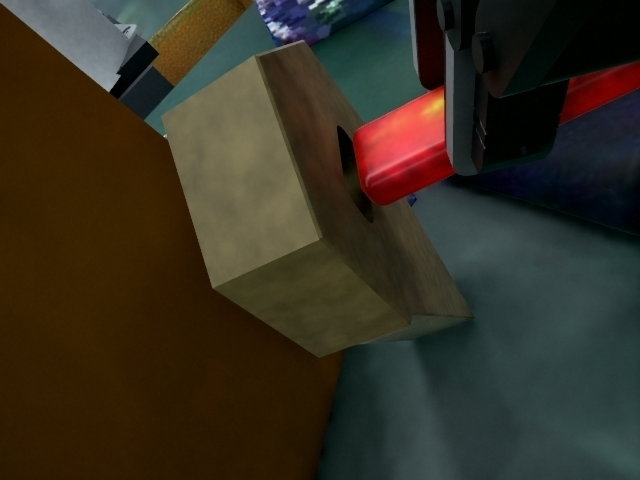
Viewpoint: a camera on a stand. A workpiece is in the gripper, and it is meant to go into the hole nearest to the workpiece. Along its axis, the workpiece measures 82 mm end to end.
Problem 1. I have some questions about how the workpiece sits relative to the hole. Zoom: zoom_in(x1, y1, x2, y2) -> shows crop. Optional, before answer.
zoom_in(300, 90, 470, 260)
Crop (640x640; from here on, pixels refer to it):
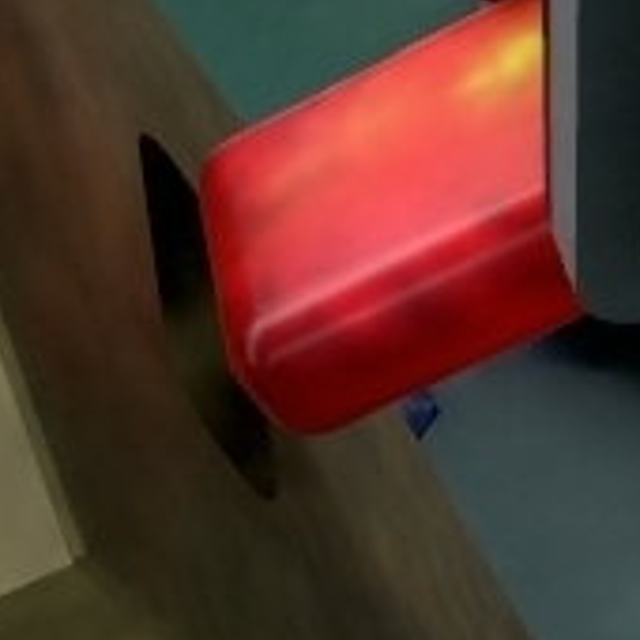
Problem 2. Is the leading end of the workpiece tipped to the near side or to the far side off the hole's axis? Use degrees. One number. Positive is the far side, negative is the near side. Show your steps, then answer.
If it were straight, the workpiece would be seen about 75° from end-on
It's seen about 78° from end-on
Its rear end leans 78 - 75 = 3° to the far side, so its leading end points to the near side
=> -3
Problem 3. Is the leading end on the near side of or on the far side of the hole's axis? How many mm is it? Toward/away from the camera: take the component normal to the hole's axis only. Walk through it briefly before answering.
Leading end at (226, 305), hole at (206, 310)
Gap along the axis ≈ 2.2 mm
Pushed straight in, it lands at (198, 318)
Its miss has a component of 10.7 px to the near side
Scale that way ≈ 3.86 px/mm
Offset = 10.7 / 3.86 = 2.8 mm
=> 2.8 mm to the near side
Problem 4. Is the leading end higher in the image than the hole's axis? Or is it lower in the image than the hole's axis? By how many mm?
0.3 mm lower
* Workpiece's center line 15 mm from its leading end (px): (420, 209)
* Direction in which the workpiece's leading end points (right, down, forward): [-0.86, 0.39, 0.33]
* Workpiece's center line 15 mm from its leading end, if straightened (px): (418, 209)
